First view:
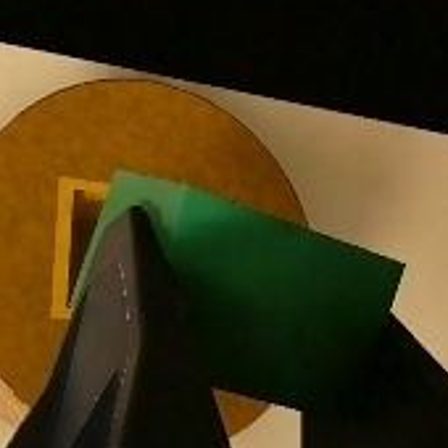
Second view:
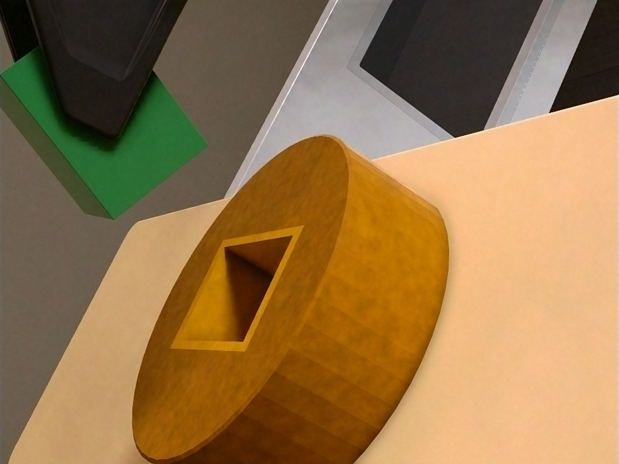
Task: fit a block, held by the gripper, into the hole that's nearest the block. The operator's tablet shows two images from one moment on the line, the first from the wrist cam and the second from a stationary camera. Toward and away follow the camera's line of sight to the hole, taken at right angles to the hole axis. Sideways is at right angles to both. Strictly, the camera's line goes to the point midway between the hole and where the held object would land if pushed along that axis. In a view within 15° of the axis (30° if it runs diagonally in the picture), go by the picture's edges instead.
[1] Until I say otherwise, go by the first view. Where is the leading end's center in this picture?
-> (185, 266)
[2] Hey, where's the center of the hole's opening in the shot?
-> (152, 256)
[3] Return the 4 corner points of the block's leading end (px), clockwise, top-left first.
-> (115, 168), (291, 231), (248, 356), (68, 305)
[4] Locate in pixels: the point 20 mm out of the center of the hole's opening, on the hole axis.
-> (187, 236)
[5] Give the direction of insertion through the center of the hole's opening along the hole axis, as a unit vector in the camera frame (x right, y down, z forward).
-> [-0.38, 0.27, 0.88]
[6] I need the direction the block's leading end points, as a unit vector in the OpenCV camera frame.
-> [-0.33, -0.10, 0.94]
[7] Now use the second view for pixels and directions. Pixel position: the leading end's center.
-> (143, 181)
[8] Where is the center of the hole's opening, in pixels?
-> (233, 290)
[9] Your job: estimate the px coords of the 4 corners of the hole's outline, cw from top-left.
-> (224, 247), (293, 235), (243, 341), (178, 340)
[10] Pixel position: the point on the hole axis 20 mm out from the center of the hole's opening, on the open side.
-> (164, 250)
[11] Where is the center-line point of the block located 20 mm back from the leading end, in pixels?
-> (88, 110)
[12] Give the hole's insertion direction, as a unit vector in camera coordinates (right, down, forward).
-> [0.78, 0.49, 0.38]
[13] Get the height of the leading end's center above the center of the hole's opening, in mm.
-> 34
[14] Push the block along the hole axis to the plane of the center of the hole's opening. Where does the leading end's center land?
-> (261, 253)
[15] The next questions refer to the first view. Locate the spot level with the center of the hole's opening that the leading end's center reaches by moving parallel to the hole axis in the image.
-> (124, 296)
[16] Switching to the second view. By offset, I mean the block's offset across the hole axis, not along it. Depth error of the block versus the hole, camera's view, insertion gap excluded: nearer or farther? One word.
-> nearer
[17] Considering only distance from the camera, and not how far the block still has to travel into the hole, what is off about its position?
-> It is too close to the camera
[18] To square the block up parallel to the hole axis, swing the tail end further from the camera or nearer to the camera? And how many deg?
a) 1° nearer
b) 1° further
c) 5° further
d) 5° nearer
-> d
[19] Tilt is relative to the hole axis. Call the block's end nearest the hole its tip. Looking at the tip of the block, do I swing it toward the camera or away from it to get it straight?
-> Away
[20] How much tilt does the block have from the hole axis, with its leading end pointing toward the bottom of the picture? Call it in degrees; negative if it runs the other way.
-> 21
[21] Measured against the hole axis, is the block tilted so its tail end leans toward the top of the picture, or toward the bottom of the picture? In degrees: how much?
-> 21° up
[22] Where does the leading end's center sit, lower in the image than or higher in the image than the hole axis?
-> higher
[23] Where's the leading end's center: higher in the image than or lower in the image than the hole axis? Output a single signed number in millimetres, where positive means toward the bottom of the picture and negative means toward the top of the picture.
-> -11
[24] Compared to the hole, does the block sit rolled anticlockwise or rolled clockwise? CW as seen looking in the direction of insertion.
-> clockwise
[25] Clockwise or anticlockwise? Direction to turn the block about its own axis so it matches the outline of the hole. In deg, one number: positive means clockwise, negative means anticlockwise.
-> -11
